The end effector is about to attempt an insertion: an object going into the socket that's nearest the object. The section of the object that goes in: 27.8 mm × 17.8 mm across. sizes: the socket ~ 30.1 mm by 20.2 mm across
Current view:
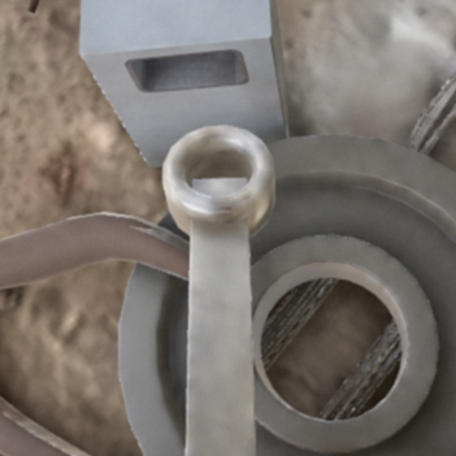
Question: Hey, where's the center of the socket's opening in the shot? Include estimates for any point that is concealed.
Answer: [188, 72]

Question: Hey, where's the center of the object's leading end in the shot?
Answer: [218, 141]

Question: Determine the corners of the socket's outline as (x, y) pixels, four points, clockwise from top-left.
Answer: [128, 61], [236, 50], [244, 82], [144, 91]

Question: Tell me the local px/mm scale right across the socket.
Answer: 3.5

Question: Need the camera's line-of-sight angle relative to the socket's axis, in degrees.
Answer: 63

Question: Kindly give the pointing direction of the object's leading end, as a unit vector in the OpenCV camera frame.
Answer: [0.00, -0.78, 0.63]

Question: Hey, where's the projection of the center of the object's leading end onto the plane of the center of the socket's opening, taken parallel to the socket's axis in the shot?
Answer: [215, 59]

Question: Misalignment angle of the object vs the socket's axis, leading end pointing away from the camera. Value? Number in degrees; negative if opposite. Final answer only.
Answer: 17

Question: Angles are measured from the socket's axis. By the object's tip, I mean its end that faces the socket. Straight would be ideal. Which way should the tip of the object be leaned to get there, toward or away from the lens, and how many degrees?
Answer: Toward the lens, 17°

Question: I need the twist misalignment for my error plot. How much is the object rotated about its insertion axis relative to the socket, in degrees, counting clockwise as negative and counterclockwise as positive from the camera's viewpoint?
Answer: -5°

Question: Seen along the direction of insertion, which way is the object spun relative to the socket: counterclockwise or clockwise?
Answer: It's spun clockwise.

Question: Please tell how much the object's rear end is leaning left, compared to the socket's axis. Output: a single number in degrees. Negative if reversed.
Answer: 1

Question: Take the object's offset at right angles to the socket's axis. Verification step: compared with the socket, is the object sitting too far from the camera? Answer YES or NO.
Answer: NO

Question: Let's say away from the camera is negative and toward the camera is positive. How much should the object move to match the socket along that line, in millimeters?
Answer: -7.5 mm
